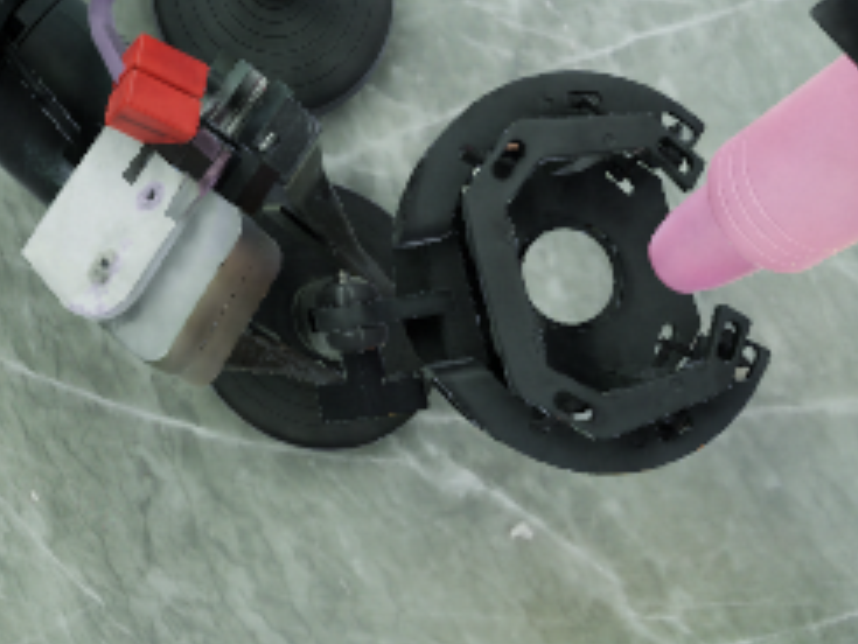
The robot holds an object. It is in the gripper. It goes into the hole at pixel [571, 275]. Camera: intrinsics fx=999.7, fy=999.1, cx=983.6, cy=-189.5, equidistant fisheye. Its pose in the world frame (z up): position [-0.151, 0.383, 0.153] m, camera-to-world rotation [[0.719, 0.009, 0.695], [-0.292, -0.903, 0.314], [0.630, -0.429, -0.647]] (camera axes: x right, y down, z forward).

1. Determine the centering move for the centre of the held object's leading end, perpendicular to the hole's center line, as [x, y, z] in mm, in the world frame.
[-8.8, 0.8, 0.0]
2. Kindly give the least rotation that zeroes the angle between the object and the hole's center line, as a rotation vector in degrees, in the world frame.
[13, -16, 0]
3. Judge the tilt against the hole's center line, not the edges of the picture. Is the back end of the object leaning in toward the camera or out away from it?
away
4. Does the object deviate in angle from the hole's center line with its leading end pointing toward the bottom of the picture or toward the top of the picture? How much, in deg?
14° down
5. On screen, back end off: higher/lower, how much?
Higher, 14°
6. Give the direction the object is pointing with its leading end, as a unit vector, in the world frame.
[-0.27, -0.22, -0.94]
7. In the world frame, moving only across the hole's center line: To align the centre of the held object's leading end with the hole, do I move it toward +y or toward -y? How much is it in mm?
1 mm +y
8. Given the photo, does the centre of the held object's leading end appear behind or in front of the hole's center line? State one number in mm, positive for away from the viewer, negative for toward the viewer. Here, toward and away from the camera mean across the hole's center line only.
9
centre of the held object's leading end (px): (676, 261)
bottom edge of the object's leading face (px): (688, 294)
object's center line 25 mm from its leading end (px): (737, 223)
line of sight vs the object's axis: 40°
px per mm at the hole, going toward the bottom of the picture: 3.5
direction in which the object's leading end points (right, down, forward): [-0.72, 0.60, 0.35]
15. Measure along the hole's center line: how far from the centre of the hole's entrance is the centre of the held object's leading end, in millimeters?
Unclear from this far: about 39 to 70 mm. A closer look would settle it.
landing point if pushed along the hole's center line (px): (600, 271)
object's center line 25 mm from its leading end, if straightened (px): (721, 254)
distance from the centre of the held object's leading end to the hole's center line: 9 mm
